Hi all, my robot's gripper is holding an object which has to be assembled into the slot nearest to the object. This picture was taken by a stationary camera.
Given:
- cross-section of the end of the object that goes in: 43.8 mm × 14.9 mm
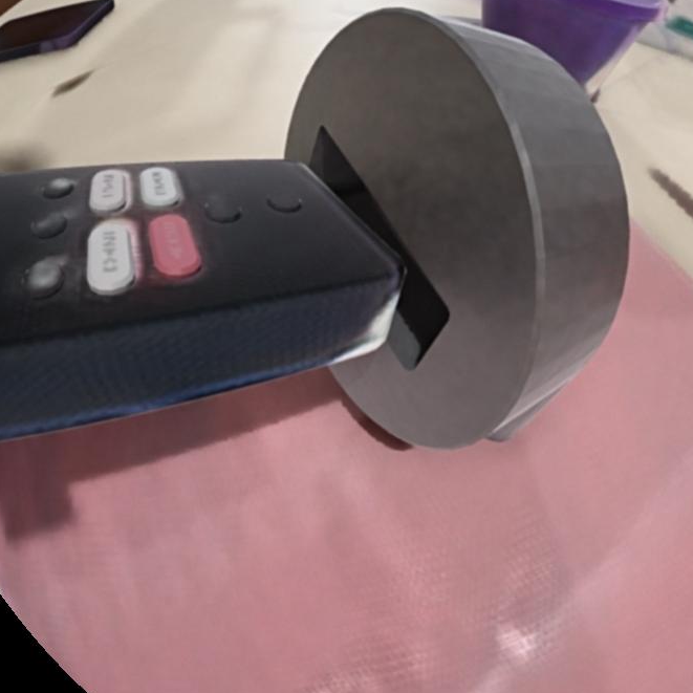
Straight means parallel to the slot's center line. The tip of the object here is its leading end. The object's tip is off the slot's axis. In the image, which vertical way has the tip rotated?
Down

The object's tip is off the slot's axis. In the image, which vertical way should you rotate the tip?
Up

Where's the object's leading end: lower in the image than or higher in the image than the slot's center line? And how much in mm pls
higher, 0.5 mm

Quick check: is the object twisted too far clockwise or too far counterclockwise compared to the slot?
counterclockwise

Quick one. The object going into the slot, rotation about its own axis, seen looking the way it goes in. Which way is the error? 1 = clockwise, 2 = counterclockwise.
2

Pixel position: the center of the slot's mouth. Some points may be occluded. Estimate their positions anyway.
(358, 238)

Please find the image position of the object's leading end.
(340, 238)

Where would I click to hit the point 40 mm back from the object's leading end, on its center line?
(104, 267)

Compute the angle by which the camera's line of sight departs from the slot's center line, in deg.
60.9°

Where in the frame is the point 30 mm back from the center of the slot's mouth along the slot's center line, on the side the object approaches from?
(191, 267)

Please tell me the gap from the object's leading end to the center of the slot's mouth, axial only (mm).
3.5 mm

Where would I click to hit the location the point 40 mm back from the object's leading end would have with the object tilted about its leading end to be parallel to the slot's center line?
(106, 279)

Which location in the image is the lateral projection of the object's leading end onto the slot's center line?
(340, 241)

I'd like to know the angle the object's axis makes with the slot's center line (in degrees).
2.4°
